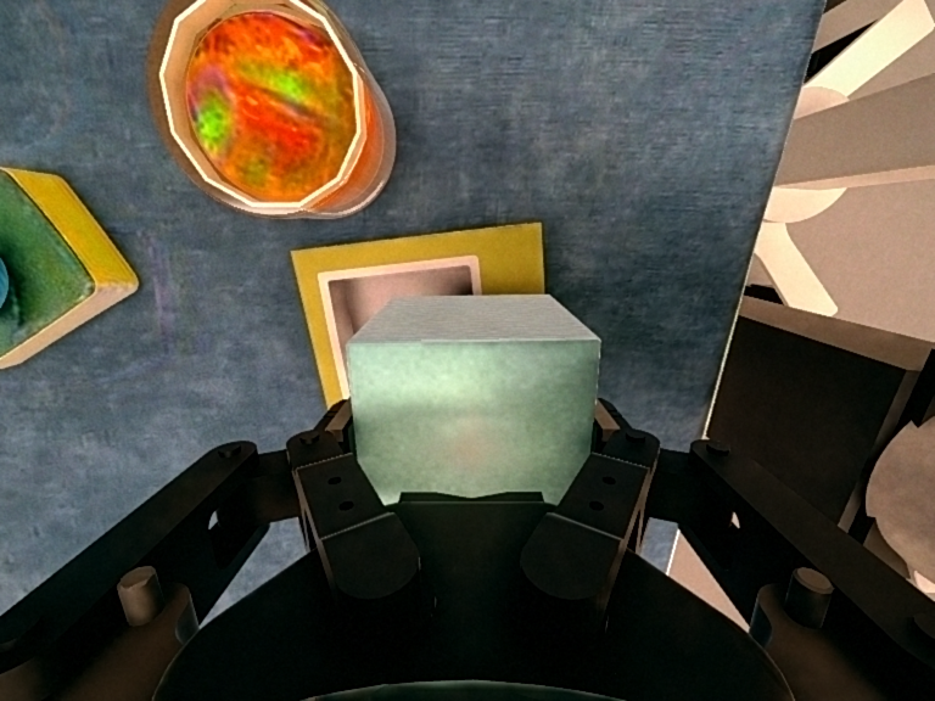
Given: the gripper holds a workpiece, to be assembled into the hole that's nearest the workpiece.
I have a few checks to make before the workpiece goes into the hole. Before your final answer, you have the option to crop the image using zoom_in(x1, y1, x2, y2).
zoom_in(250, 130, 700, 580)
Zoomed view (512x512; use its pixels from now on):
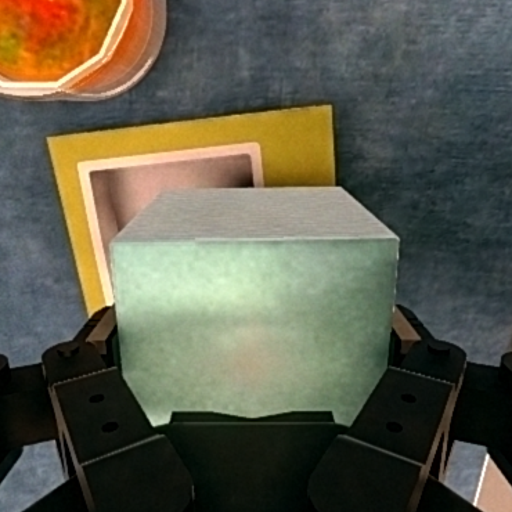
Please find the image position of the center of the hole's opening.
(180, 242)
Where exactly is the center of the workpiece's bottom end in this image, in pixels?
(251, 274)
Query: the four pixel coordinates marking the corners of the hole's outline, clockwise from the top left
(86, 171), (250, 152), (267, 307), (118, 322)
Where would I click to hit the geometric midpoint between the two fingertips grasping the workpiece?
(252, 316)
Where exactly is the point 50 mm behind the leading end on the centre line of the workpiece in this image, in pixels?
(251, 330)
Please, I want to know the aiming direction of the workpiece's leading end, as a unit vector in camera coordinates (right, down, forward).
[0.01, -0.29, 0.96]
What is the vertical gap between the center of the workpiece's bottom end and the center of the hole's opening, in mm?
26 mm
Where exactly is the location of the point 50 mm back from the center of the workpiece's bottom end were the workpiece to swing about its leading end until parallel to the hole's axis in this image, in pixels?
(252, 330)
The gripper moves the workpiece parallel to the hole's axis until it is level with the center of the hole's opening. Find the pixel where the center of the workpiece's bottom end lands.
(251, 255)
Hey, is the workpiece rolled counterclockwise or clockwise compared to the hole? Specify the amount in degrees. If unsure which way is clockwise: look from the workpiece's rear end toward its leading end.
clockwise, 5.5°
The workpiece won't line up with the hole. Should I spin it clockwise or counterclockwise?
Spin it 5.5° counterclockwise.
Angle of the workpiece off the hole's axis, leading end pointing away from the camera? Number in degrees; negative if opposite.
+0.2
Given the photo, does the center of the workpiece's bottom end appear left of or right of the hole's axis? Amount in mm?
right, 33 mm
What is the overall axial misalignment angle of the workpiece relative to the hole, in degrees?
0.4°
